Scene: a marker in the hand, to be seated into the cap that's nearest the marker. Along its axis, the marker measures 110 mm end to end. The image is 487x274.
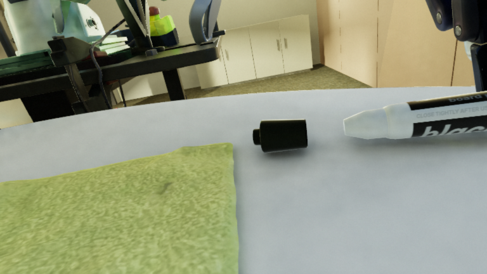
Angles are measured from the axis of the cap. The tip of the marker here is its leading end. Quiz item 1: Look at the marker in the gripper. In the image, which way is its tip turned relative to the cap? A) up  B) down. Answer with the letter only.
B
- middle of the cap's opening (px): [305, 133]
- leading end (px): [344, 127]
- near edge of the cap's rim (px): [305, 133]
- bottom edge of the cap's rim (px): [306, 147]
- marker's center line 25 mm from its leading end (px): [398, 121]
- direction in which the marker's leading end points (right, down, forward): [-0.95, 0.11, 0.29]
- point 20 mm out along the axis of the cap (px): [346, 130]
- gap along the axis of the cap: 19.2 mm
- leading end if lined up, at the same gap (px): [344, 130]
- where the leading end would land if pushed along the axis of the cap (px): [305, 130]
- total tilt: 3°
